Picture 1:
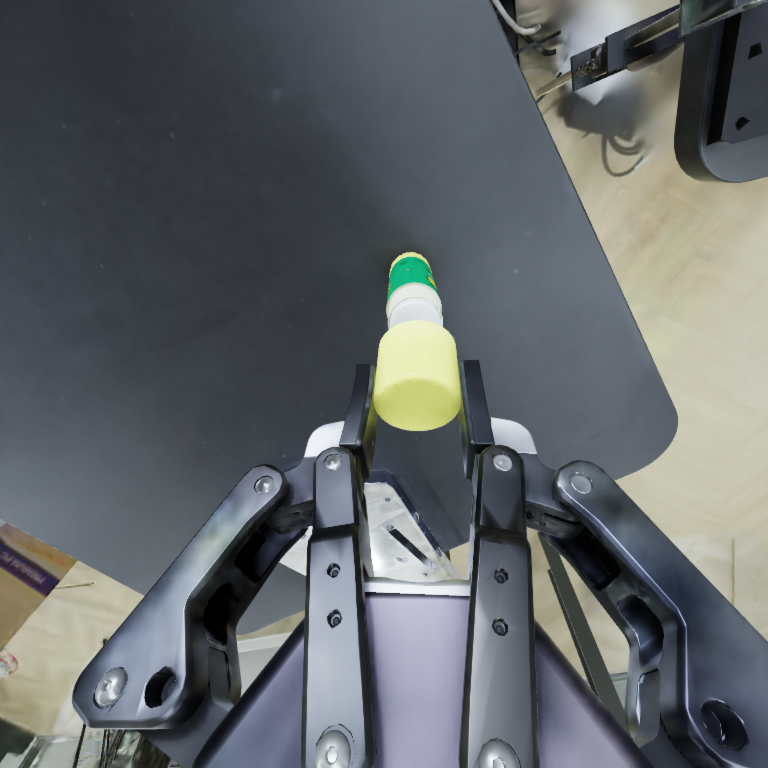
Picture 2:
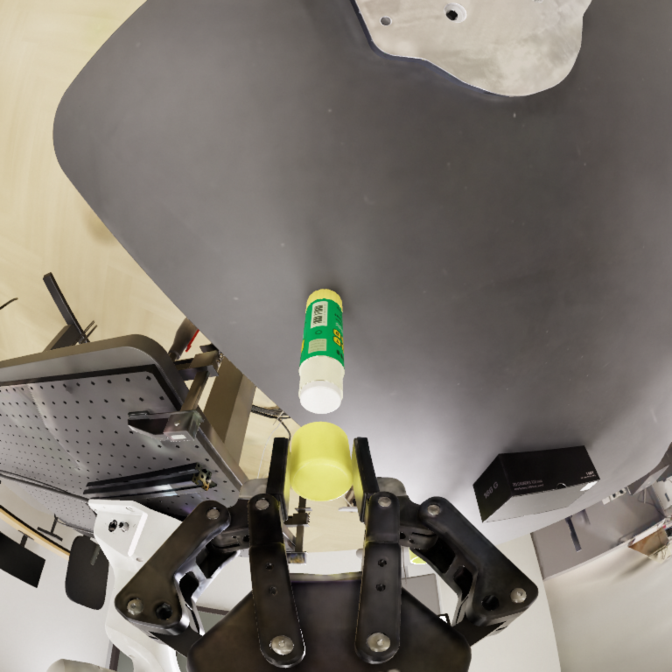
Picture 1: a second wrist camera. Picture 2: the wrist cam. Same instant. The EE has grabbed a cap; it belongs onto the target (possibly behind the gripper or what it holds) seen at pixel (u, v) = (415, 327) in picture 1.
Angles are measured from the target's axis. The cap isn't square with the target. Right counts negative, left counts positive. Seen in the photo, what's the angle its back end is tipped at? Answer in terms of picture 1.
4°

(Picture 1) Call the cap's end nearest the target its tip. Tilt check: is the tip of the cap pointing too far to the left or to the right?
right

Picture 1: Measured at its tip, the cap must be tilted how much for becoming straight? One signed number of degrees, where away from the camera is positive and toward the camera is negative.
+16°

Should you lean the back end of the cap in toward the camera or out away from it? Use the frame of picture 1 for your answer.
toward

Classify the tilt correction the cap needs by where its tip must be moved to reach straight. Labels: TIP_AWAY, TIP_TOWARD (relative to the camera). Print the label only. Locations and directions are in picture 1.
TIP_AWAY

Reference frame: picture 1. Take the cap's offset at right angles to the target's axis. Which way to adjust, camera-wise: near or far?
Far.

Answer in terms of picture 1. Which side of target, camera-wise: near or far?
Near.

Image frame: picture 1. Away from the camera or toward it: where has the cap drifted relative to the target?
Toward it
